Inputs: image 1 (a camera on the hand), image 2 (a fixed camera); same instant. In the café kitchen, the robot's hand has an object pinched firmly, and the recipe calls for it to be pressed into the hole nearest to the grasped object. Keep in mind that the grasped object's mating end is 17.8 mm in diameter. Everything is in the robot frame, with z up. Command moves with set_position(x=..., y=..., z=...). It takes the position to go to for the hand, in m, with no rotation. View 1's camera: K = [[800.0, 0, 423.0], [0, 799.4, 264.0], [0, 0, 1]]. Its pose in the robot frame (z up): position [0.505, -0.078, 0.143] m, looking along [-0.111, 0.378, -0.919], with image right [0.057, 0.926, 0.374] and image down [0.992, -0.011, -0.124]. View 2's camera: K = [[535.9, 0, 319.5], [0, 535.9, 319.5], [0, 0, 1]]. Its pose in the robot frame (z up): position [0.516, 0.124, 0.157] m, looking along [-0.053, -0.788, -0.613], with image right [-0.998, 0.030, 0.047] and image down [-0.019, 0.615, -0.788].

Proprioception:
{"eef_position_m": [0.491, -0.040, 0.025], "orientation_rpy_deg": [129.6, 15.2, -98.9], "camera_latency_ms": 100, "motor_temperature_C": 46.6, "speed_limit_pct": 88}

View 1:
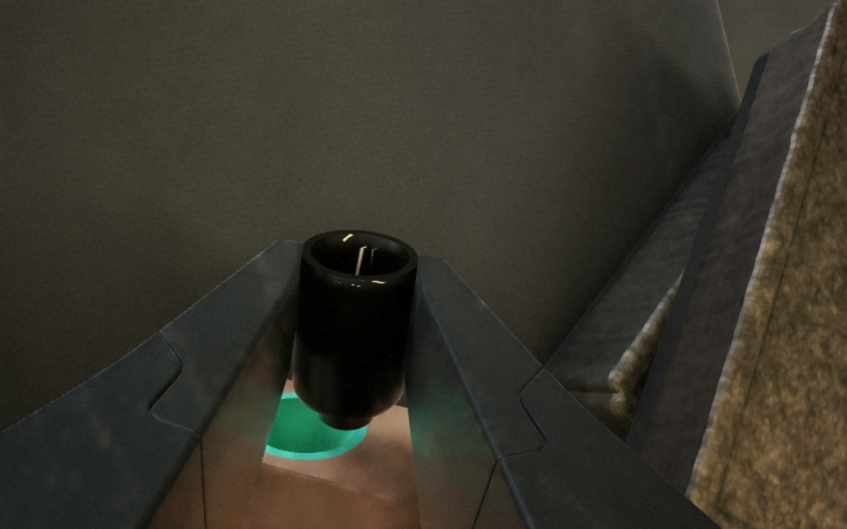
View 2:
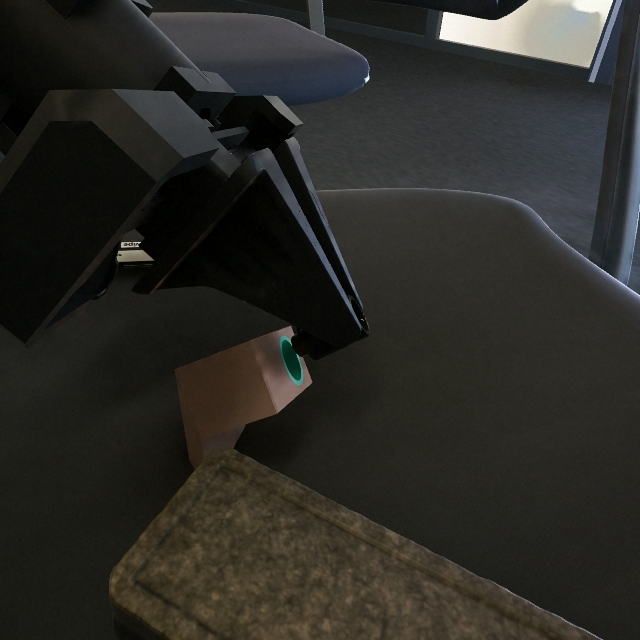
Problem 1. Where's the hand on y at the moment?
-0.040

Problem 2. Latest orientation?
[129.6, 15.2, -98.9]
